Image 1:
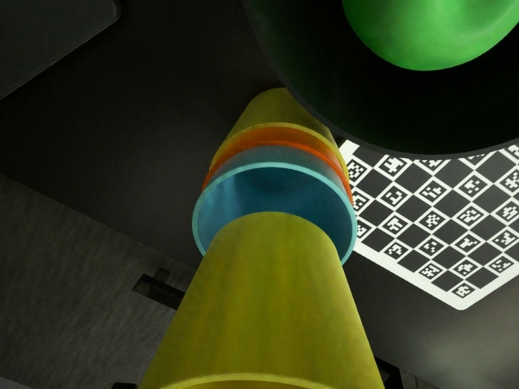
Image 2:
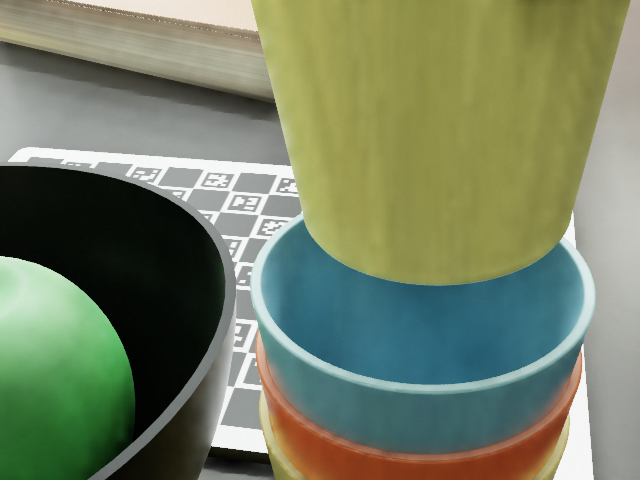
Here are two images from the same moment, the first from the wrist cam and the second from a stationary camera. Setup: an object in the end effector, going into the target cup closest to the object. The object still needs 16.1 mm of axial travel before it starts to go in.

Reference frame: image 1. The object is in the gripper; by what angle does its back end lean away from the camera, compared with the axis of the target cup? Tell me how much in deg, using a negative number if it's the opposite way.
-2

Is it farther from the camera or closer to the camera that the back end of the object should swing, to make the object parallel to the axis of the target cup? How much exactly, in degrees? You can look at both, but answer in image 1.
2° farther

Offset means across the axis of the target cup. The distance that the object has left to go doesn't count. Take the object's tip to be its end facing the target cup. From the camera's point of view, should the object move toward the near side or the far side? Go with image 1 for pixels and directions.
Toward the near side.
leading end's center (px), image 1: (272, 262)
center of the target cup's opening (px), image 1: (273, 233)
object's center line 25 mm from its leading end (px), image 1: (269, 306)
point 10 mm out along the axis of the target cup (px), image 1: (272, 248)
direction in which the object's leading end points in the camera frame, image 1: [0.07, -0.53, 0.84]
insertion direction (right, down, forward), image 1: [0.08, -0.56, 0.82]
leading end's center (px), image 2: (434, 210)
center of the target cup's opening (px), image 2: (419, 273)
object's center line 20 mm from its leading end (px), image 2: (435, 129)
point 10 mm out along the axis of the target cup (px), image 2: (421, 237)
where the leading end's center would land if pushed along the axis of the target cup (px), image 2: (431, 269)
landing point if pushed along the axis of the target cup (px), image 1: (274, 239)

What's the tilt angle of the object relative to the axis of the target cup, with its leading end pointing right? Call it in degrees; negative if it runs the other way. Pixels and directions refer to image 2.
2

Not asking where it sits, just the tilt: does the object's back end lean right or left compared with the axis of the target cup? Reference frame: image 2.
left
